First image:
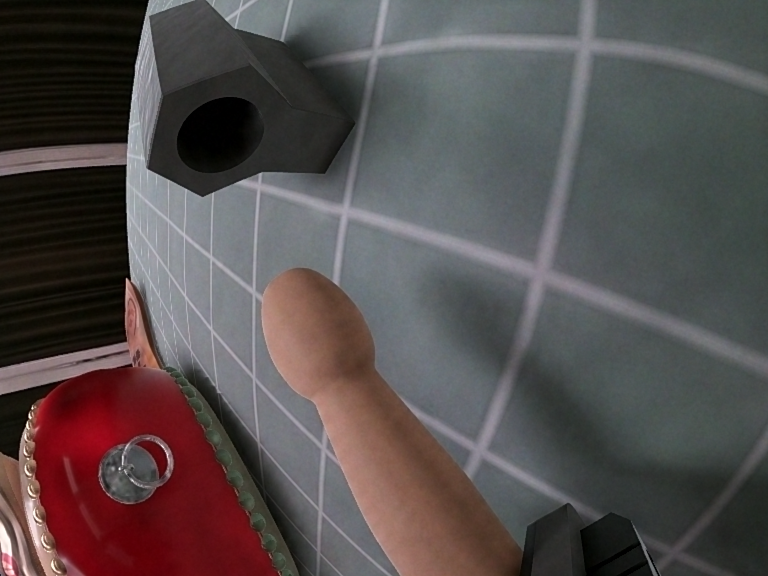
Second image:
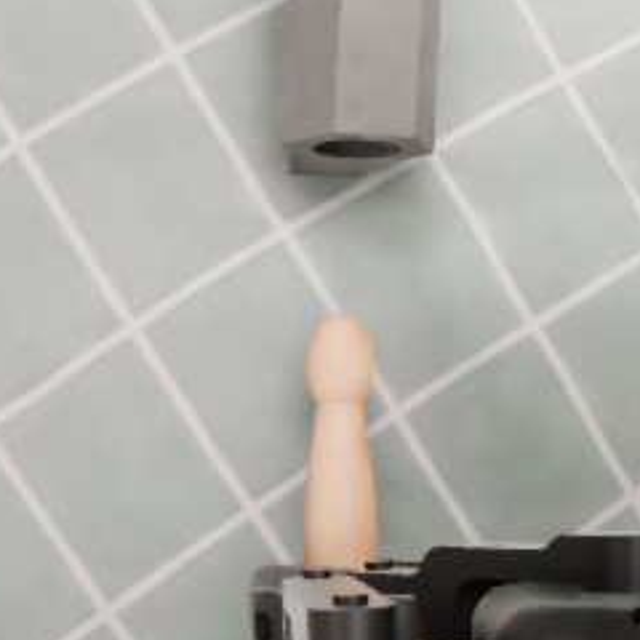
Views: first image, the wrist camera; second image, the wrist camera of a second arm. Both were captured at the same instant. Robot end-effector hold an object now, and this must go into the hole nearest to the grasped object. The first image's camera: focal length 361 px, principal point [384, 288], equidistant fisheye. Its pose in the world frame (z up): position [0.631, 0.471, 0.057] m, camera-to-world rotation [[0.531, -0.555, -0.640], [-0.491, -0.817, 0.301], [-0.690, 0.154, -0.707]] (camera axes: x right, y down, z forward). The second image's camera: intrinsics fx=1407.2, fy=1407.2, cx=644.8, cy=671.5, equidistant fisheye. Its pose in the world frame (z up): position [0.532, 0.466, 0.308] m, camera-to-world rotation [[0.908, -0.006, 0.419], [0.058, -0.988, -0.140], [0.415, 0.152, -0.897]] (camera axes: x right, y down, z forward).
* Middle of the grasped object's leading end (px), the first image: [285, 278]
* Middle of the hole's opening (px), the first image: [221, 137]
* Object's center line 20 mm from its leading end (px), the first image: [351, 396]
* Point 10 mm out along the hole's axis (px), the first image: [234, 167]
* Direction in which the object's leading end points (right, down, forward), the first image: [-0.52, -0.78, 0.33]
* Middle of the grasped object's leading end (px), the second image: [339, 314]
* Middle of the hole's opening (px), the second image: [357, 149]
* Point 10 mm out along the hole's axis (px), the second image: [355, 197]
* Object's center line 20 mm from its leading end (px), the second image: [339, 413]
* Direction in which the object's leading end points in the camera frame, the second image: [0.01, -0.99, -0.17]
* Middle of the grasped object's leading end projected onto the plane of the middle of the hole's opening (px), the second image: [345, 149]
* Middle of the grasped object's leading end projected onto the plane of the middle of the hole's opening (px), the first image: [223, 146]
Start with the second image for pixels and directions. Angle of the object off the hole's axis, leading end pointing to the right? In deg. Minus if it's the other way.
-1
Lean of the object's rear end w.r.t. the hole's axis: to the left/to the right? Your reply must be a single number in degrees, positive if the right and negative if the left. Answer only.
1
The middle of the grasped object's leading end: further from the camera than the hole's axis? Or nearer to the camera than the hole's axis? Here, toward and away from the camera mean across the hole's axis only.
Further
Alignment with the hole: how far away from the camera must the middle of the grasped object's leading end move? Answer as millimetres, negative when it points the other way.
-0.7
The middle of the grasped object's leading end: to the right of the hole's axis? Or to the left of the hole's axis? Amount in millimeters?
2.4 mm left
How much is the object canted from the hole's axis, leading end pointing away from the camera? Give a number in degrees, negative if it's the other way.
0
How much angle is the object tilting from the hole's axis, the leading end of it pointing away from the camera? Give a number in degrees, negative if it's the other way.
0
